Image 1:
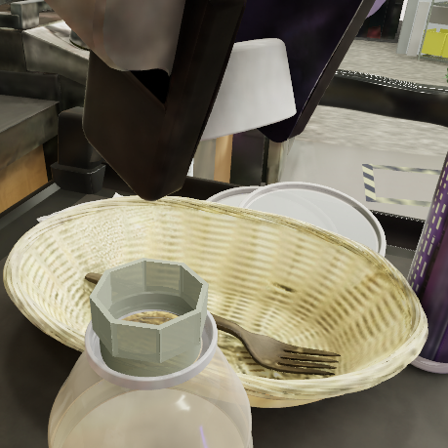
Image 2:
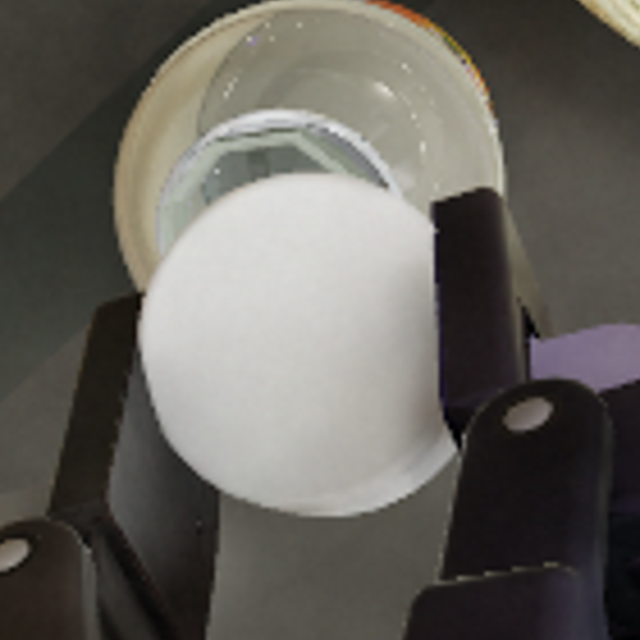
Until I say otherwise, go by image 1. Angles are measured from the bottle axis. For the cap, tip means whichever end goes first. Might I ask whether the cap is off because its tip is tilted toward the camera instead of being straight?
Yes

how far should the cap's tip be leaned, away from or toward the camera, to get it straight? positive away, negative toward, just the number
+15°

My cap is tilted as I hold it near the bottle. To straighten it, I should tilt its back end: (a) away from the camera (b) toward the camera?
b

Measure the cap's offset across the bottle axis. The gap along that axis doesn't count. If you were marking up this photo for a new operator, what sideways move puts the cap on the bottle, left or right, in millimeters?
Left, 13.0 mm

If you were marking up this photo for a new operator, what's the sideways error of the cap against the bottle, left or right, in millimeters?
Right, 13.0 mm

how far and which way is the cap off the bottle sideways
13.0 mm right

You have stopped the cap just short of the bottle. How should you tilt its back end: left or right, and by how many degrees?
Right, 13°

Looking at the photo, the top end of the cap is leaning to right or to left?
left
